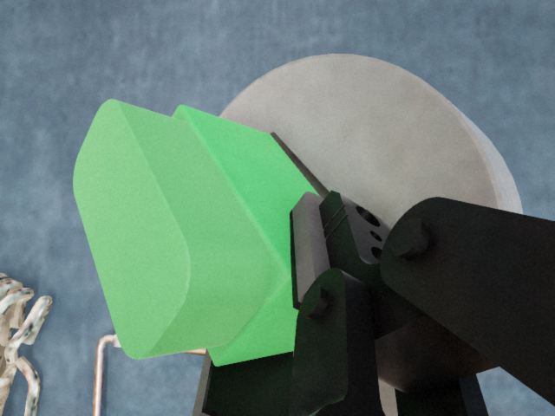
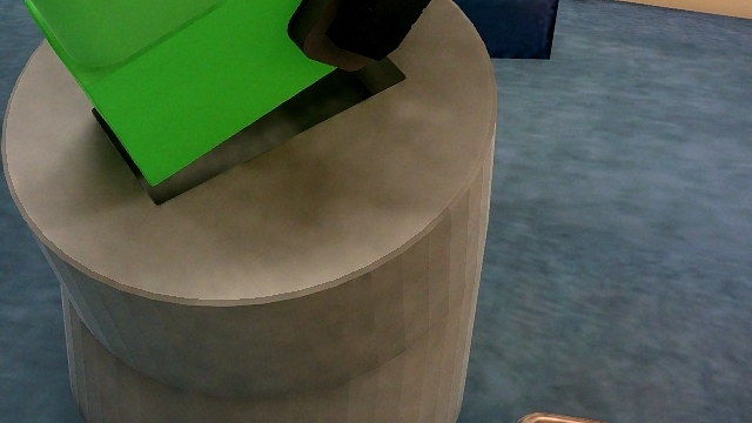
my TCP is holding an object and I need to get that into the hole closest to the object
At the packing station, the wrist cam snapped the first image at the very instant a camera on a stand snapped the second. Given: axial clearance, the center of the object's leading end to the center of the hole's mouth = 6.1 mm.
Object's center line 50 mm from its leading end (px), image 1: (143, 213)
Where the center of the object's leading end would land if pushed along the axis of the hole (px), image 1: (301, 230)
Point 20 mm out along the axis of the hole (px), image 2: (236, 30)
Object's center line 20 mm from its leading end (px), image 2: (209, 15)
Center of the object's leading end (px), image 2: (236, 73)
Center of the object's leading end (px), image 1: (290, 231)
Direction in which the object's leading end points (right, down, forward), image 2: [0.17, 0.51, 0.84]
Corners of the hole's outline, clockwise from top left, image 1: (272, 130), (414, 282), (332, 357), (219, 206)
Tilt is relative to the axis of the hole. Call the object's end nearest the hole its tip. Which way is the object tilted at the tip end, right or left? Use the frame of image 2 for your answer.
Right
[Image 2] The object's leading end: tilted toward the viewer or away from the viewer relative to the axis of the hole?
Away
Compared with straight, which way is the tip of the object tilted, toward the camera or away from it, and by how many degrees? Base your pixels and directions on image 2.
Away from the camera, 4°
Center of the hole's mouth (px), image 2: (249, 93)
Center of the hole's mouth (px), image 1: (300, 237)
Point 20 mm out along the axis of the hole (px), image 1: (262, 240)
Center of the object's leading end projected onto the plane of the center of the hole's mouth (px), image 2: (240, 91)
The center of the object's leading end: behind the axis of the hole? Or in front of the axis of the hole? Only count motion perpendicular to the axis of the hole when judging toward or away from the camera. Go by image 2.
Behind
